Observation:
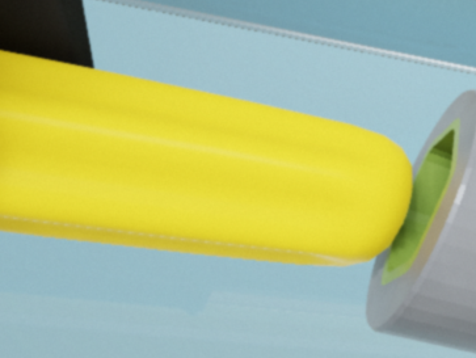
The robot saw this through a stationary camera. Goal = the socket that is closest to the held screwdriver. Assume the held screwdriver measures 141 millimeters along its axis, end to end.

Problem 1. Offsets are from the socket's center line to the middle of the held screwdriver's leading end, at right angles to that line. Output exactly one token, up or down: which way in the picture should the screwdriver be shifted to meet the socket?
up
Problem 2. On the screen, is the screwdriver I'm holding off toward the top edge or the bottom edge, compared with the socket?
bottom
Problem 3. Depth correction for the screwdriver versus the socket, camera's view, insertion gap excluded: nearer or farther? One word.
nearer
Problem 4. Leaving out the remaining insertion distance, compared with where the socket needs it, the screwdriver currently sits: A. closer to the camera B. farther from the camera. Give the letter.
B
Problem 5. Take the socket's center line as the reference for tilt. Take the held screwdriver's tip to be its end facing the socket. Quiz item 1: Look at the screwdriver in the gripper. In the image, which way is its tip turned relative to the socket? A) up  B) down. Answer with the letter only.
A
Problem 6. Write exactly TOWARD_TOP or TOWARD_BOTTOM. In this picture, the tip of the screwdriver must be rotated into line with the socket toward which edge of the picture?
TOWARD_BOTTOM
